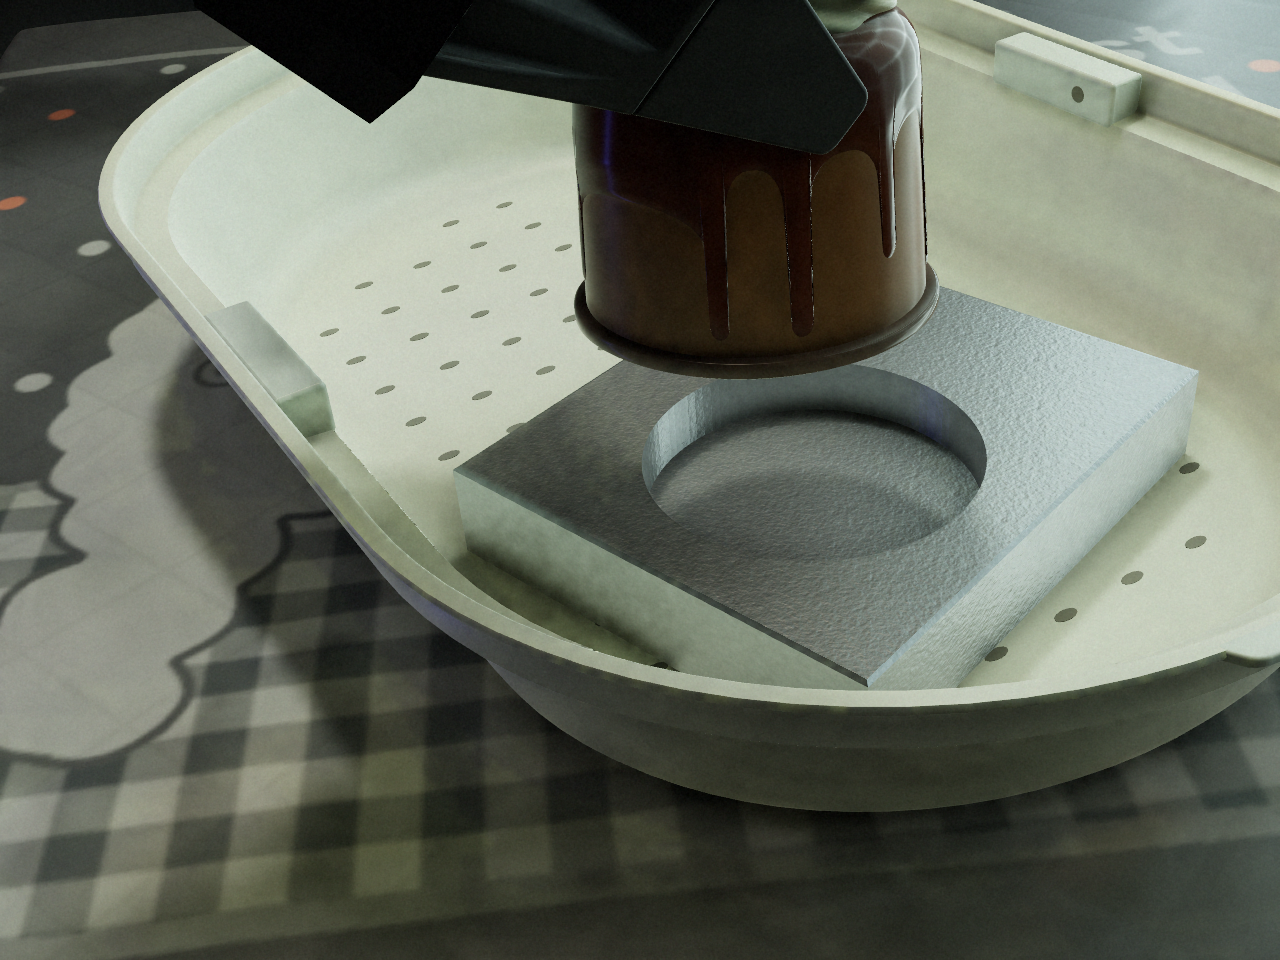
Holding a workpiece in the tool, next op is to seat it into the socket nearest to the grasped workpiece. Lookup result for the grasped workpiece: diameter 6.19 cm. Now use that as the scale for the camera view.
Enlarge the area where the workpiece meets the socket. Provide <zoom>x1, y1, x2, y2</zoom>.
<zoom>270, 10, 1060, 800</zoom>
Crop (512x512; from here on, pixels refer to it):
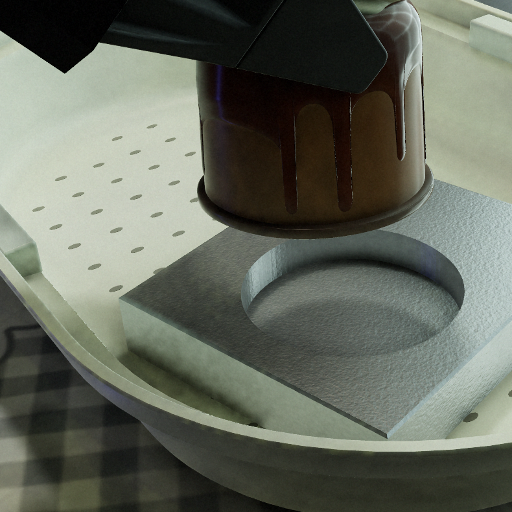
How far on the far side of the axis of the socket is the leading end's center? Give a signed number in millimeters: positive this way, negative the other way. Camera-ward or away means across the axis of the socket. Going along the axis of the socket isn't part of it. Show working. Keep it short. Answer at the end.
Leading end at (314, 190), socket at (351, 287)
Gap along the axis ≈ 34.6 mm
Pushed straight in, it lands at (318, 295)
Its miss has a component of 7.0 px nearer to the camera
Scale that way ≈ 2.04 px/mm
Offset = 7.0 / 2.04 = 3.4 mm
=> -3.4
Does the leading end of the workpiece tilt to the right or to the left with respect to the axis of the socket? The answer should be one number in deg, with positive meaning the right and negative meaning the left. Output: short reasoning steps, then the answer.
Leading end at (314, 190)
20 mm back along its center line: (311, 118)
If it were straight, that would be at (312, 121)
The difference has a component of 0.4 px to the left
At about 3.93 px/mm, that's 0.4 / 3.93 = 0.1 mm
Its top leans asin(0.1 / 20) = 0° that way
=> 0
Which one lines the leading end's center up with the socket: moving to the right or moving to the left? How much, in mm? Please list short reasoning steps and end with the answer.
Leading end at (314, 190), socket at (351, 287)
Gap along the axis ≈ 34.6 mm
Pushed straight in, it lands at (318, 295)
Its miss has a component of 33.3 px to the left
Scale that way ≈ 3.49 px/mm
Offset = 33.3 / 3.49 = 9.5 mm
=> right, 9.5 mm
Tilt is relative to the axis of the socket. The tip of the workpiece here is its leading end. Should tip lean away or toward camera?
away
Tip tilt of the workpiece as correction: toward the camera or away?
As correction, the tip should be tilted 7° away from the camera.
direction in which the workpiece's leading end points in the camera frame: [0.07, 0.87, 0.49]
